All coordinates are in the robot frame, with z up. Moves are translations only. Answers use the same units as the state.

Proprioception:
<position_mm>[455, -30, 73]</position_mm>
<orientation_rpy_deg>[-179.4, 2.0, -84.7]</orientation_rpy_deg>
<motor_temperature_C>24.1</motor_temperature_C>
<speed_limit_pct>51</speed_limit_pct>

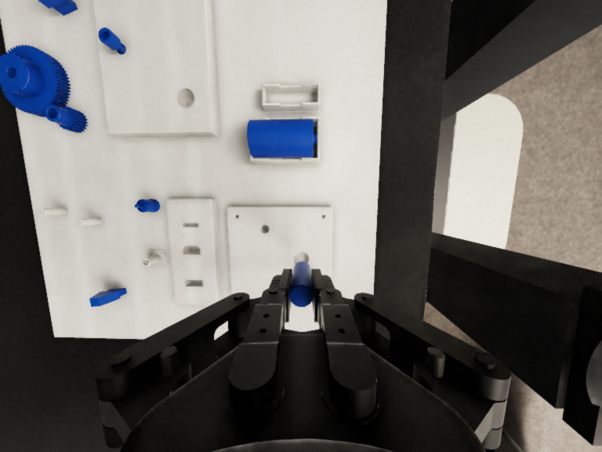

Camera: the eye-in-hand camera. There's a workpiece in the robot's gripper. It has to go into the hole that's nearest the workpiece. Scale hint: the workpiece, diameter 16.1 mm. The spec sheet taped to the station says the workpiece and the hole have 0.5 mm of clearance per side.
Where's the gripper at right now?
[455, -30, 73]
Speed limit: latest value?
51%
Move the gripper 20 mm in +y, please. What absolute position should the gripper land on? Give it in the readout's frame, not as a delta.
[455, -10, 73]
